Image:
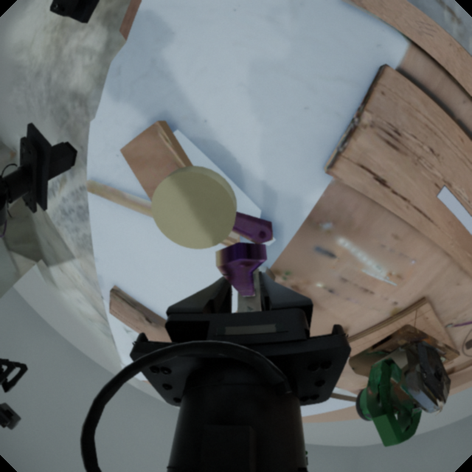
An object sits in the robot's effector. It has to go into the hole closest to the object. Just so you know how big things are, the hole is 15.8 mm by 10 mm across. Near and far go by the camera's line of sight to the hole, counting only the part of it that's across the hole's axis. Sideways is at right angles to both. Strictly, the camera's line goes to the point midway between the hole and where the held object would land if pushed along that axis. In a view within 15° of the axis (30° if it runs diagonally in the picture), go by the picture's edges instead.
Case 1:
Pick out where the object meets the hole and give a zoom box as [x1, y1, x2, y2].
[200, 230, 300, 330]
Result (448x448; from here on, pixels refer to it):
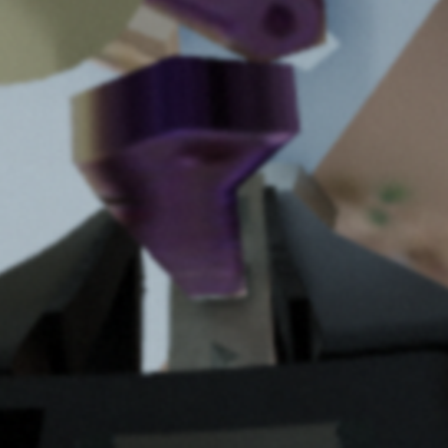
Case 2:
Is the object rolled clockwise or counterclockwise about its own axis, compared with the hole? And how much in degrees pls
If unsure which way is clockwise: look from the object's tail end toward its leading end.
2° counterclockwise
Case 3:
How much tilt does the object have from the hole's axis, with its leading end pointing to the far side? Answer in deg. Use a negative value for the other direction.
13
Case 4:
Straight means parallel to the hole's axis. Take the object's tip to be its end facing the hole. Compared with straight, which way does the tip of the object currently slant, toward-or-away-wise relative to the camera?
Away from the camera
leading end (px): [217, 280]
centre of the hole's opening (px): [220, 283]
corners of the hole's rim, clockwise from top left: [189, 267], [250, 263], [251, 299], [189, 303]
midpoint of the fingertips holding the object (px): [201, 221]
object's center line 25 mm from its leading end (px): [209, 261]
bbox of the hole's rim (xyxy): [189, 263, 251, 303]
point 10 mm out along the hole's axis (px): [213, 268]
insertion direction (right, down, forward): [0.21, 0.58, 0.79]
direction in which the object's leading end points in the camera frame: [0.13, 0.41, 0.90]
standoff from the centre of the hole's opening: 0.60 cm
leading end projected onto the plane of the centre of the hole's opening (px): [221, 289]
